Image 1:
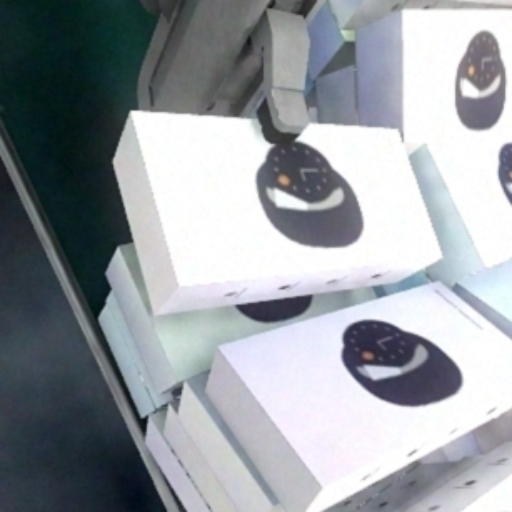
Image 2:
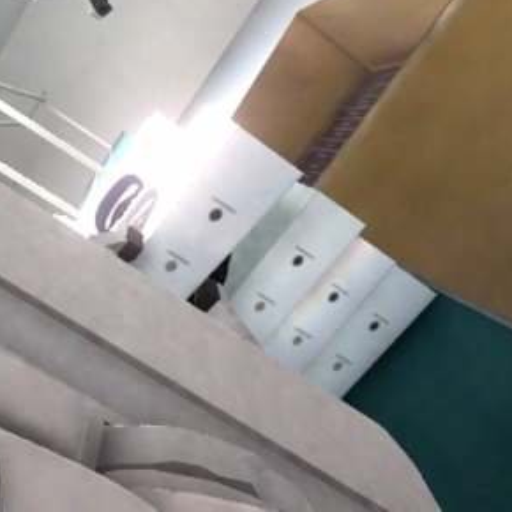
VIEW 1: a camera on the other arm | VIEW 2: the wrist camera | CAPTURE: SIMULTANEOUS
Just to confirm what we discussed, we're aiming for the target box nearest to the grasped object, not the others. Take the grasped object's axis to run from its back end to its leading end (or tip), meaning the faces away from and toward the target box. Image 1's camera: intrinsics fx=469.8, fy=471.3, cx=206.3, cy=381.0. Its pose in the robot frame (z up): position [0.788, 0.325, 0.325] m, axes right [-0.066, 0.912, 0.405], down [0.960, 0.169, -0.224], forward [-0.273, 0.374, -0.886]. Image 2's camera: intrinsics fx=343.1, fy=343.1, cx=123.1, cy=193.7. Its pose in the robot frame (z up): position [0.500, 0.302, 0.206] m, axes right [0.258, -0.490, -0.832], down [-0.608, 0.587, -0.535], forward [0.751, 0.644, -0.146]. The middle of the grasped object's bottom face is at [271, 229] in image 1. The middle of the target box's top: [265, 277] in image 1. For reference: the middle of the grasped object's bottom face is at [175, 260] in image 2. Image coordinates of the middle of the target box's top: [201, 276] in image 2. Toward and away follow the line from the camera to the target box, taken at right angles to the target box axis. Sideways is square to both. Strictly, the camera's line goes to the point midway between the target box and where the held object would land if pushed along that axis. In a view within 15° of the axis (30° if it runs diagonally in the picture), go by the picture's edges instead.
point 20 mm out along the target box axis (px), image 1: [283, 262]
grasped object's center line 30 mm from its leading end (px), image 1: [303, 198]
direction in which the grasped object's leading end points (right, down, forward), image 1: [-0.40, 0.22, 0.89]
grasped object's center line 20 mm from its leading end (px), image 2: [148, 242]
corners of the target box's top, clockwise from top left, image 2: [254, 165], [317, 189], [135, 415], [129, 330]
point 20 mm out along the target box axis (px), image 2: [176, 261]
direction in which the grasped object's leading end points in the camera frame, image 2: [0.83, 0.54, 0.15]
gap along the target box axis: 28 mm
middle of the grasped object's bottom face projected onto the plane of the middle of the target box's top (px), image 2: [213, 283]
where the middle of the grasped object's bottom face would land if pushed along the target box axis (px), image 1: [247, 253]
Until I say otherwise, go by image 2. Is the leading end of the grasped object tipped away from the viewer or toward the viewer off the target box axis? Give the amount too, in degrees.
away, 0.2°
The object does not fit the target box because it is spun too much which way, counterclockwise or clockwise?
clockwise
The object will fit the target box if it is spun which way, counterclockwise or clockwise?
counterclockwise
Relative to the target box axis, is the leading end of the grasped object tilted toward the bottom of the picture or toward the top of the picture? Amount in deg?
down, 0.3°
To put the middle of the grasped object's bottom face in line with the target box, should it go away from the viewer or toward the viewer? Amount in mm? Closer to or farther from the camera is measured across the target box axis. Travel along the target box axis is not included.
away, 18 mm
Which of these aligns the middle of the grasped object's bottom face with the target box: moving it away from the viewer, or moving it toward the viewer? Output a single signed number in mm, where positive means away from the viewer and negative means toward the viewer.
18
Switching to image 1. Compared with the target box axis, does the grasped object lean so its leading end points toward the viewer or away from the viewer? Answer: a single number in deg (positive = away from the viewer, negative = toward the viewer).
0.3
